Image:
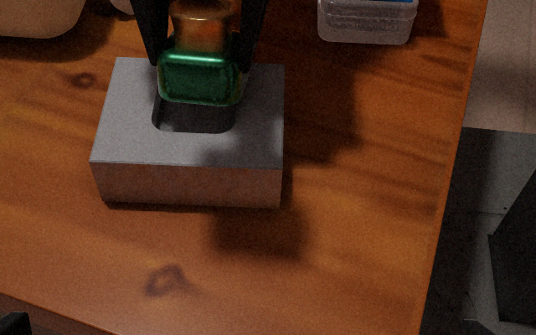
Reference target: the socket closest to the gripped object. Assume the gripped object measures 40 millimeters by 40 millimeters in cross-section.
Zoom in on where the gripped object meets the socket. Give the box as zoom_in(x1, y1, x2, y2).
zoom_in(130, 0, 350, 220)
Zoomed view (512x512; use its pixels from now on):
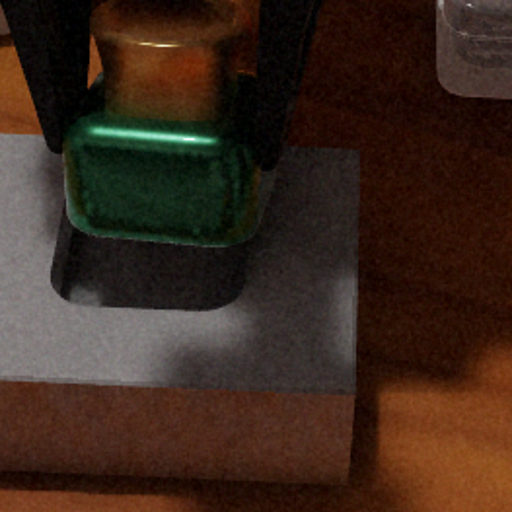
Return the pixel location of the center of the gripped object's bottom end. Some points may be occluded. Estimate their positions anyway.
(175, 202)
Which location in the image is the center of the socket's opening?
(153, 235)
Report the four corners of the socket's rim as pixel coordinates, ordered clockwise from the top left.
(71, 164), (254, 172), (242, 313), (44, 304)
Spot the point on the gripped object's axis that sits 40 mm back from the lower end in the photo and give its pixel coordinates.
(170, 19)
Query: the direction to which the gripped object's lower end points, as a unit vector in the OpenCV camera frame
[-0.04, 0.82, 0.57]
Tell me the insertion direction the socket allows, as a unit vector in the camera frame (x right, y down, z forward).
[-0.03, 0.60, 0.80]
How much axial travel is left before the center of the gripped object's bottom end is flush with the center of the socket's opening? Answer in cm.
0.84 cm
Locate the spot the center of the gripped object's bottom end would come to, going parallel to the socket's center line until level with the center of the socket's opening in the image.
(177, 229)
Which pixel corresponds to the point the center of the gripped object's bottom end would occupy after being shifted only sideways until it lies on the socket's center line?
(151, 208)
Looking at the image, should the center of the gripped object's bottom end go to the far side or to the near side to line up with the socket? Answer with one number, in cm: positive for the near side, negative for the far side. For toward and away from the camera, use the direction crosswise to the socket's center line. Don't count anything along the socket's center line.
0.13
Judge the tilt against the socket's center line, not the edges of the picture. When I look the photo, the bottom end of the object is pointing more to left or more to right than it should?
left
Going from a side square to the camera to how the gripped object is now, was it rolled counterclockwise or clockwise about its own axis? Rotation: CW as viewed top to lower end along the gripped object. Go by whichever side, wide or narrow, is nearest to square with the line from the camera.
clockwise
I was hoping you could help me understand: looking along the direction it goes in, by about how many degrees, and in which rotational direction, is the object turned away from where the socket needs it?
6° clockwise
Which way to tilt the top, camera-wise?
Toward the camera.
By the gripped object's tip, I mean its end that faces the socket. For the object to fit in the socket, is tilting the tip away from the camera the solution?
Yes
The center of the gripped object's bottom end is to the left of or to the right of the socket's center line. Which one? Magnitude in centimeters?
right, 0.52 cm
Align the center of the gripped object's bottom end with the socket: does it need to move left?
yes
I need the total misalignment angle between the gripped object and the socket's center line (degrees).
19°
